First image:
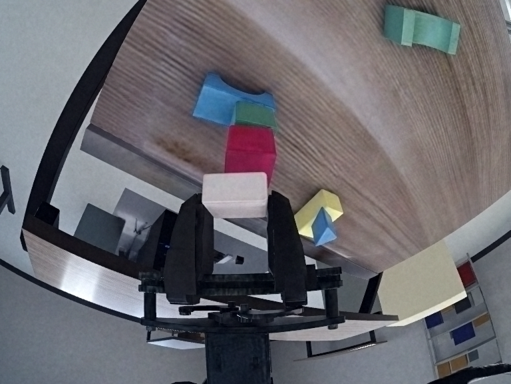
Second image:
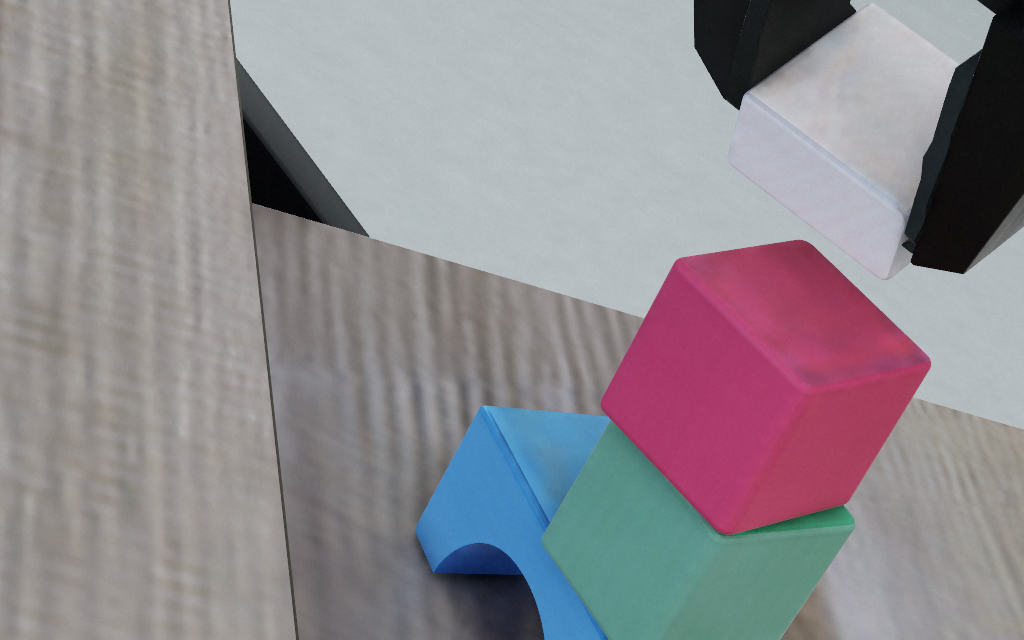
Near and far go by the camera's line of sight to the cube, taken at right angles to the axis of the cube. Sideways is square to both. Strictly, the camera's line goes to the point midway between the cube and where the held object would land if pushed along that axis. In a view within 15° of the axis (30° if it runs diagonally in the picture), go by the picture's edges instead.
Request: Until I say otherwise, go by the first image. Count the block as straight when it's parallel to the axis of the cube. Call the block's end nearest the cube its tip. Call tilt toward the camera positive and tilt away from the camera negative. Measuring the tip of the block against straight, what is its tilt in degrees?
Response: +23°
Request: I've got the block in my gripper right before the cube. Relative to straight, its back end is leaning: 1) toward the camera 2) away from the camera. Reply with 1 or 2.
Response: 2
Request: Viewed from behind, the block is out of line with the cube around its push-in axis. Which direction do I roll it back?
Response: Clockwise
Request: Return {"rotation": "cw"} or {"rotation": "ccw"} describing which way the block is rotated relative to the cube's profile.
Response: {"rotation": "ccw"}
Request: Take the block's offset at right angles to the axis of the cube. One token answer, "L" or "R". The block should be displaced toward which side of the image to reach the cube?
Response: R
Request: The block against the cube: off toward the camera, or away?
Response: toward the camera
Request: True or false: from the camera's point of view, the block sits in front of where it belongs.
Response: True
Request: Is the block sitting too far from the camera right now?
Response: No
